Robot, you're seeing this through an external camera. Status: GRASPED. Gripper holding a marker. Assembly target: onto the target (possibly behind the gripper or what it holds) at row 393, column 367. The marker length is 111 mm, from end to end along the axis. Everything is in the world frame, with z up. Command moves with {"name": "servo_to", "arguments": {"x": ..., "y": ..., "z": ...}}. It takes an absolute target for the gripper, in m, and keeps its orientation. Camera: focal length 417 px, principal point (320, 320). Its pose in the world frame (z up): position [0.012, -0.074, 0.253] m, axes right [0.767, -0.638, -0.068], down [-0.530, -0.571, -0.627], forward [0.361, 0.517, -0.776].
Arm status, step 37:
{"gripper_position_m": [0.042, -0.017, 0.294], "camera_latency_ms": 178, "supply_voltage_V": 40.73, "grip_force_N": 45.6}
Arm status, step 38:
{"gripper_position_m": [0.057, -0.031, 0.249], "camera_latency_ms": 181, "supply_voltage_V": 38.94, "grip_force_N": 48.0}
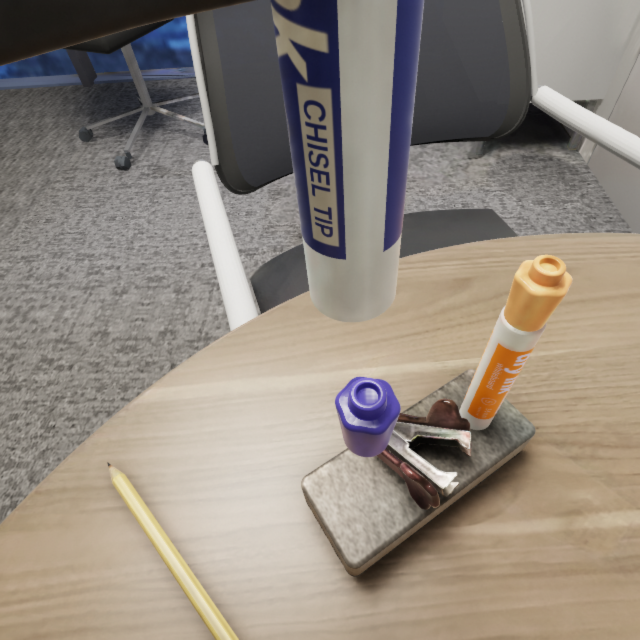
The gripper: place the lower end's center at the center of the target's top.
{"name": "servo_to", "arguments": {"x": 0.060, "y": -0.034, "z": 0.206}}

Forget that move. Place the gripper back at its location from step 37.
{"name": "servo_to", "arguments": {"x": 0.042, "y": -0.017, "z": 0.294}}
